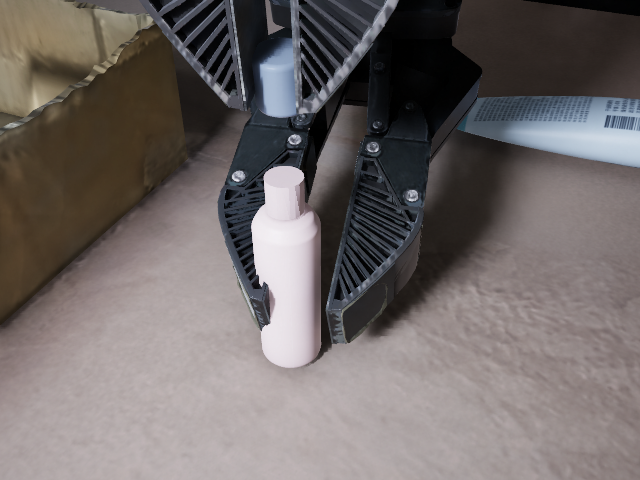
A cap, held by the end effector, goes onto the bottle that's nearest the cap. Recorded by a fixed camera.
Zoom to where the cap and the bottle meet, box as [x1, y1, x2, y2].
[140, 0, 390, 250]
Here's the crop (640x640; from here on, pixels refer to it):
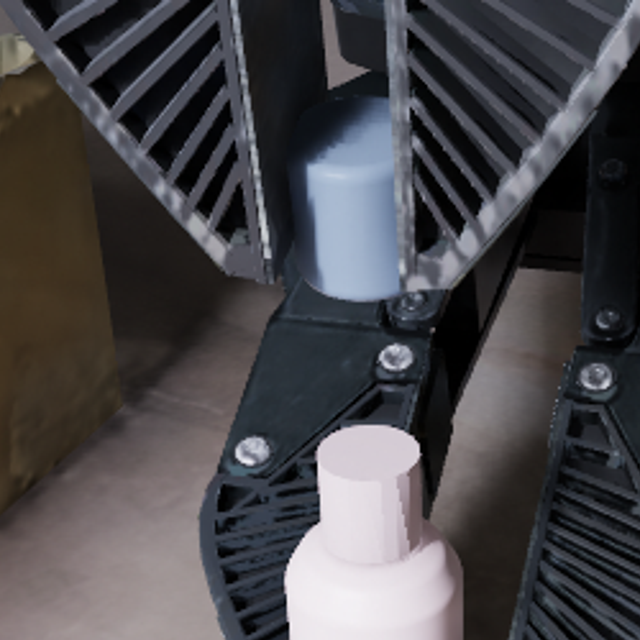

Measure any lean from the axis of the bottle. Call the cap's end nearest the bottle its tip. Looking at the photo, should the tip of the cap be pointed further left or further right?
It should be pointed further left.

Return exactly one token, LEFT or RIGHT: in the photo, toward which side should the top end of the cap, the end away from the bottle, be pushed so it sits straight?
RIGHT

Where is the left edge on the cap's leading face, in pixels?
(296, 266)

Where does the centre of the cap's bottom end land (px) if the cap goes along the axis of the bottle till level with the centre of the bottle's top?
(376, 440)

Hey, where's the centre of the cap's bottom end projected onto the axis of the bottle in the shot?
(361, 272)

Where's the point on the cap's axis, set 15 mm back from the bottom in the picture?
(358, 131)

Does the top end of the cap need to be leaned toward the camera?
No

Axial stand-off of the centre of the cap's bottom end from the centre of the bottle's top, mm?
21.7 mm

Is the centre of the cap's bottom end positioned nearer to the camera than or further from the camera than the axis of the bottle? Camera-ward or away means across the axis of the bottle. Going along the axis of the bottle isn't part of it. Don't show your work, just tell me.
further

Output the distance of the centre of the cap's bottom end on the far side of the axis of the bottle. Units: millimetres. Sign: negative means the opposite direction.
2.4

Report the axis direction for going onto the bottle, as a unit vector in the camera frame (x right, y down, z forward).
[0.00, 0.79, 0.62]

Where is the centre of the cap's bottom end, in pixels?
(369, 262)

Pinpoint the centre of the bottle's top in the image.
(368, 452)

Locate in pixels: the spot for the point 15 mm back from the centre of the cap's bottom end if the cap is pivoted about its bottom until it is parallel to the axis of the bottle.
(364, 121)
